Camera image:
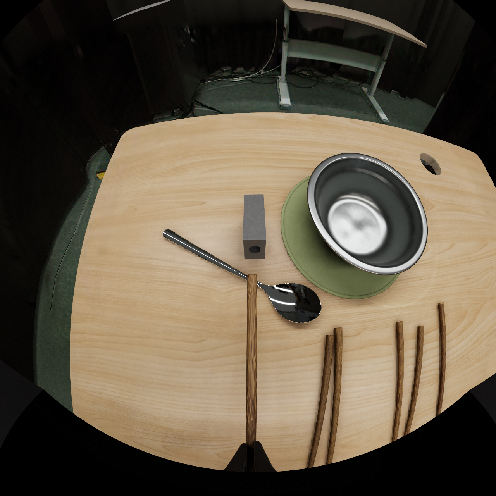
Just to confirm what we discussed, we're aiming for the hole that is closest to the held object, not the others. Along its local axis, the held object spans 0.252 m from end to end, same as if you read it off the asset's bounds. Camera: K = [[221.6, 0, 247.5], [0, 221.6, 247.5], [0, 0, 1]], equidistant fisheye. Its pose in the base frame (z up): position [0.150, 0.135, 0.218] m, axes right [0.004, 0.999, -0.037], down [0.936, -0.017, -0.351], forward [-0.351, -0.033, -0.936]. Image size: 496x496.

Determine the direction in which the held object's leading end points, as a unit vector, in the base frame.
[-0.97, 0.01, -0.24]

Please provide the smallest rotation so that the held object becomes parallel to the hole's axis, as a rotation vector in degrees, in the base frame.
[0, 0, 0]

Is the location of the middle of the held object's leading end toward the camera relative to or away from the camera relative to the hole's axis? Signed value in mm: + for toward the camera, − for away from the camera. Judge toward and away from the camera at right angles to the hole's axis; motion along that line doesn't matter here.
+4.0

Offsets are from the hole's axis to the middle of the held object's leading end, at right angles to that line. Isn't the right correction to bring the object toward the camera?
No

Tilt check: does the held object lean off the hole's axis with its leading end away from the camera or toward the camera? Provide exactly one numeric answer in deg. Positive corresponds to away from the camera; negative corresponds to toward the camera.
0

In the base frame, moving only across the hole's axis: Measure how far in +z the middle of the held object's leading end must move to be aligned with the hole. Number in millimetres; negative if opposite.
-3.9

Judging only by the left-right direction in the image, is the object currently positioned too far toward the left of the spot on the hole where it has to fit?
Yes

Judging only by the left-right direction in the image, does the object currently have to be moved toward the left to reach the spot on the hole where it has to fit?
No

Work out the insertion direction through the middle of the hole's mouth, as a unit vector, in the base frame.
[-0.97, 0.00, -0.24]
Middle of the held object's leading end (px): (252, 275)
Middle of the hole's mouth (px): (254, 249)
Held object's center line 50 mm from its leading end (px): (251, 341)
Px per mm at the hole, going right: 1.2
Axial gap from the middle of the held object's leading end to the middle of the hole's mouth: 25.7 mm
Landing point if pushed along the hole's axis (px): (252, 246)
